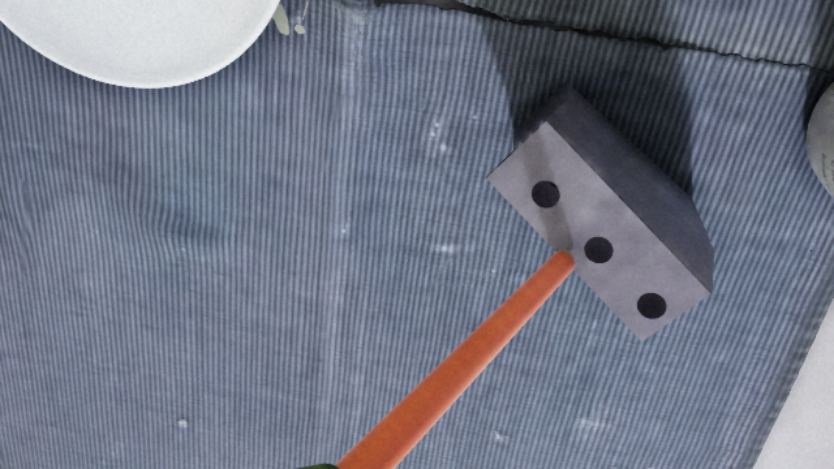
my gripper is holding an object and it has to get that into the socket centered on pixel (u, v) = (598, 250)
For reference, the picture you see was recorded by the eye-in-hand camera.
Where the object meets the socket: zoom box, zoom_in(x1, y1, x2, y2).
zoom_in(490, 170, 650, 330)
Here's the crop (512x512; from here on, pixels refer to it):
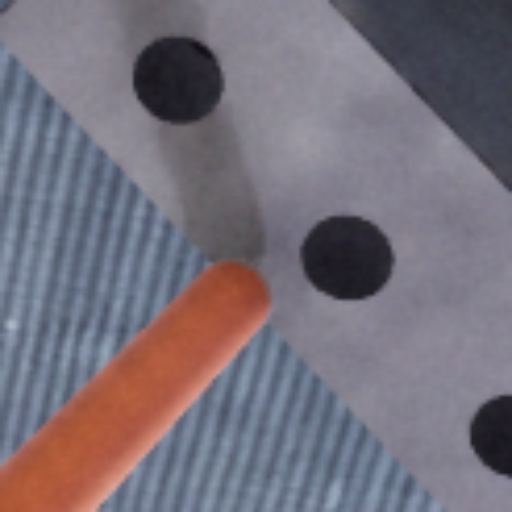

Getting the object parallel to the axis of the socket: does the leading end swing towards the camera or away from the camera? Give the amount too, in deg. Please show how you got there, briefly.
If it were straight, the object would be seen about 24° from end-on
It's seen about 22° from end-on
Its rear end leans 24 - 22 = 2° towards the camera, so its leading end points away from the camera
So: 2° towards

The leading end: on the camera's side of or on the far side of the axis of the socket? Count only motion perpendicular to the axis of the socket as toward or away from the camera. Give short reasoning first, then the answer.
Leading end at x=236, y=294, socket at x=347, y=258
Gap along the axis ≈ 3.2 mm
Pushed straight in, it lands at x=242, y=283
Its miss has a component of 67.3 px away from the camera
Scale that way ≈ 8.6 px/mm
Offset = 67.3 / 8.6 = 7.8 mm
So: Far side

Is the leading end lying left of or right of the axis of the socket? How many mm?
8.8 mm left

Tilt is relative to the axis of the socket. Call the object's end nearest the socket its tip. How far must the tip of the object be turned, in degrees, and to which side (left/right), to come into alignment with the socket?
6 degrees, left

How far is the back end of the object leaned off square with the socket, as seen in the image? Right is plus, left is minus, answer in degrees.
-6°
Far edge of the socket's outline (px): x=328, y=296
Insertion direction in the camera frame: [0.35, -0.33, 0.88]
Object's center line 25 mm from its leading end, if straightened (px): x=188, y=385
